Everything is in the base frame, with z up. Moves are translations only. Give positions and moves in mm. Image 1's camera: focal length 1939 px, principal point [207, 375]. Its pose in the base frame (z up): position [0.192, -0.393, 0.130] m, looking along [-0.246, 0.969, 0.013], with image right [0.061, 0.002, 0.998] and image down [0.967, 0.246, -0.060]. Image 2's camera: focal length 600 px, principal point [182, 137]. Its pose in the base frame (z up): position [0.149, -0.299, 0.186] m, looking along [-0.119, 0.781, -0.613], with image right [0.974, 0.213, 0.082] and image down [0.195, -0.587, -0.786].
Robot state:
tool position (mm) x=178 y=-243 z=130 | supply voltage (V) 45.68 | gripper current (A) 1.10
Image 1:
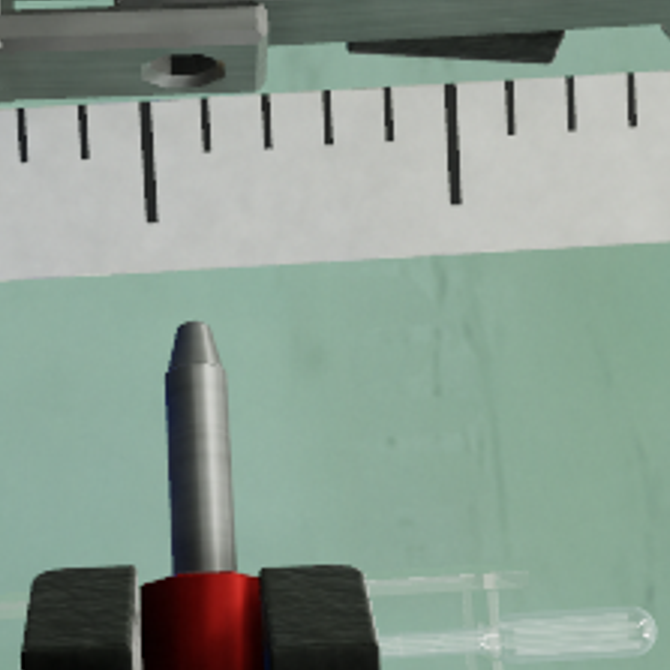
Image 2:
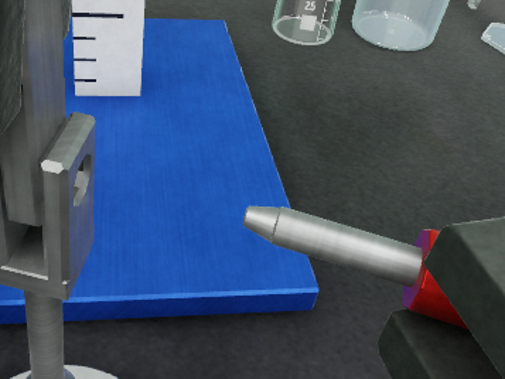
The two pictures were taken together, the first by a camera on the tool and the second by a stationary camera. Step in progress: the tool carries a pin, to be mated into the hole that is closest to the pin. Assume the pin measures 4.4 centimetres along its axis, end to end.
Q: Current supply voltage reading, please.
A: 45.68 V
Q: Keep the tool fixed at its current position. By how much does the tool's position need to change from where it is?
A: x=0 y=0 z=0
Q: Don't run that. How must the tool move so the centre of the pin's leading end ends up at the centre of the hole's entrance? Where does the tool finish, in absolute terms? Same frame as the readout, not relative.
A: x=156 y=-243 z=130
